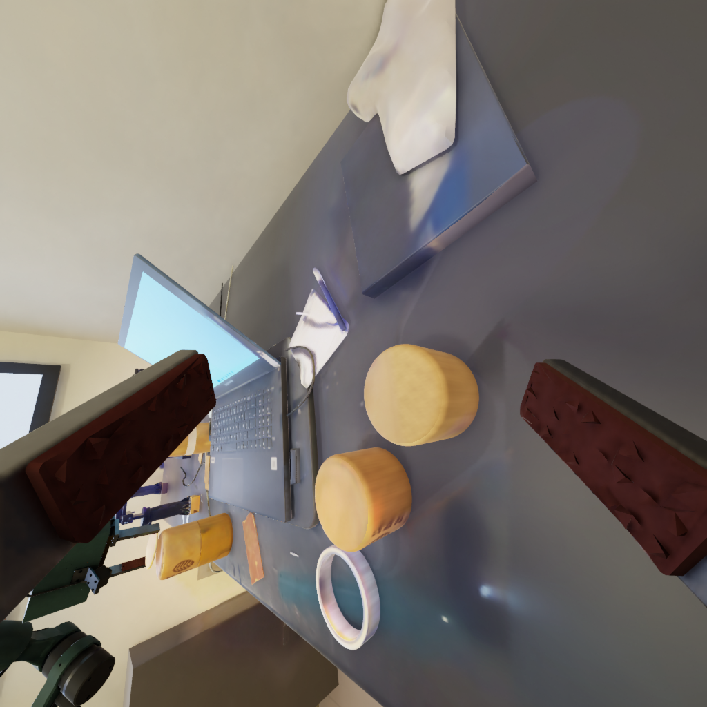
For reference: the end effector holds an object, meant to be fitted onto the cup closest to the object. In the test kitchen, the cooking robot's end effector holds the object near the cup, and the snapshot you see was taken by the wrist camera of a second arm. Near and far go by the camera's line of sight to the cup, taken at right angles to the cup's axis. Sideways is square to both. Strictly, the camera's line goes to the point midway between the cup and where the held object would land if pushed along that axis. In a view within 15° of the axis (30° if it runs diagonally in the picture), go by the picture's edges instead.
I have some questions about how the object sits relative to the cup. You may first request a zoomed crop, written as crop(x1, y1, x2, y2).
crop(90, 470, 220, 600)
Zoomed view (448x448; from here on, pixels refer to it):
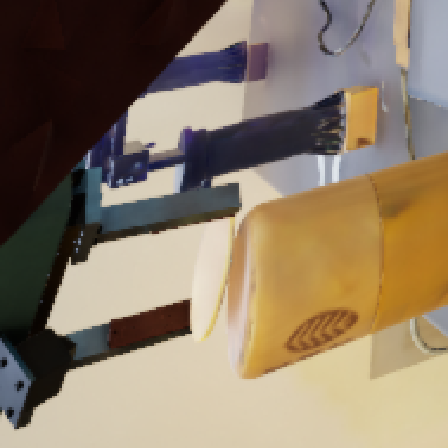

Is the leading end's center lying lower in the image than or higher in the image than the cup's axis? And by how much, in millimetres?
higher, 18.9 mm

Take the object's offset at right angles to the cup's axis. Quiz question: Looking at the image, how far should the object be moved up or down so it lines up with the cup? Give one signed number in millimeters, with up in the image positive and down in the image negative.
-18.9 mm

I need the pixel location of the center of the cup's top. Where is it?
(237, 294)

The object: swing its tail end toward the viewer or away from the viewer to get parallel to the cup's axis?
away

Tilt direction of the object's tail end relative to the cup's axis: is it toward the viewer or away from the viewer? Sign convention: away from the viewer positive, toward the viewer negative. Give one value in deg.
-4

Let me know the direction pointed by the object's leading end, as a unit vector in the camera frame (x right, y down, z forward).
[0.71, 0.23, 0.67]

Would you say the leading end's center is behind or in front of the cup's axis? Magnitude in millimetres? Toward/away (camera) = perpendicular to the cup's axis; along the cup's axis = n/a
Hard to tell from this view: somewhere between 4.0 mm behind and 34.0 mm behind. I'd look again from closer, or from another side.

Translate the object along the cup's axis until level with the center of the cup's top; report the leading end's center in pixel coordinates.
(234, 257)

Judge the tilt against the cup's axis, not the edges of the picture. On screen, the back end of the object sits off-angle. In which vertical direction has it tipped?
Up

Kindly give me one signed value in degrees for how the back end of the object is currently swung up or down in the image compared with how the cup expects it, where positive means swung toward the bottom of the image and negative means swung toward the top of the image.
-5°

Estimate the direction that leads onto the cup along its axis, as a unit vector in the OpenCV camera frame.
[0.73, 0.12, 0.67]

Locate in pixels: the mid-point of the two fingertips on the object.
(215, 257)

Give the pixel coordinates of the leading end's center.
(215, 263)
